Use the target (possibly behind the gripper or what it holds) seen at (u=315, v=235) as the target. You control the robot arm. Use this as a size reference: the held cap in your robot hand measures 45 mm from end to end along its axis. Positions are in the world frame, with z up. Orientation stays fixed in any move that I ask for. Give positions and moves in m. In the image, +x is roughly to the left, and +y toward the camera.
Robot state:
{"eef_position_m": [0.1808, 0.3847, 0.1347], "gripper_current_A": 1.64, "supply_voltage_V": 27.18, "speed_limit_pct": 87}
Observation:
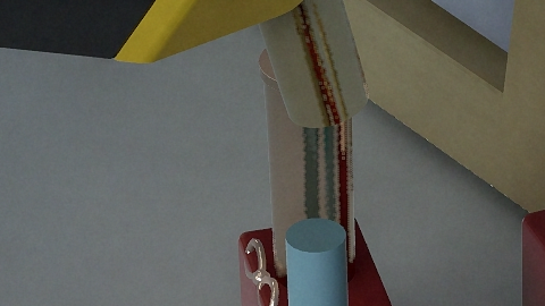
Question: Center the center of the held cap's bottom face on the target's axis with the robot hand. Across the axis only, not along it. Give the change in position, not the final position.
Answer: [0.0034, -0.0043, 0.0000]
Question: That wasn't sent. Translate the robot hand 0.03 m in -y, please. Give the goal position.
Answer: [0.1808, 0.3547, 0.1347]
